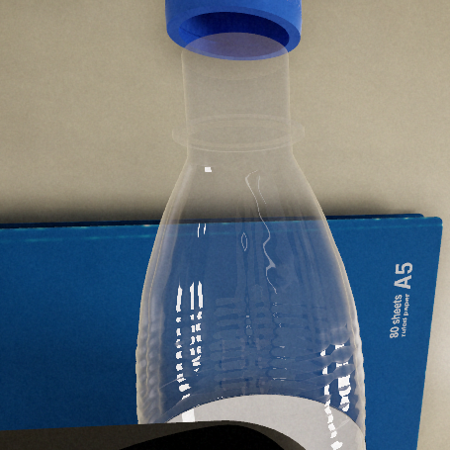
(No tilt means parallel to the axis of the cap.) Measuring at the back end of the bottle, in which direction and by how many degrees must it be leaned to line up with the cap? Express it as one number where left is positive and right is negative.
+3°
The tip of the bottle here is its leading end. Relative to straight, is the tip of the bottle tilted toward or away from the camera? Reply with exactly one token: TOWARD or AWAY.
AWAY
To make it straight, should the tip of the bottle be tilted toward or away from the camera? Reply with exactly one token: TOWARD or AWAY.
TOWARD
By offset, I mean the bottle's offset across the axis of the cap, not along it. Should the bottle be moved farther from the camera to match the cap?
Yes
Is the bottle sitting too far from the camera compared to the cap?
No
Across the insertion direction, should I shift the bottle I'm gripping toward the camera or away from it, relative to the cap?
I should shift it away from the camera.
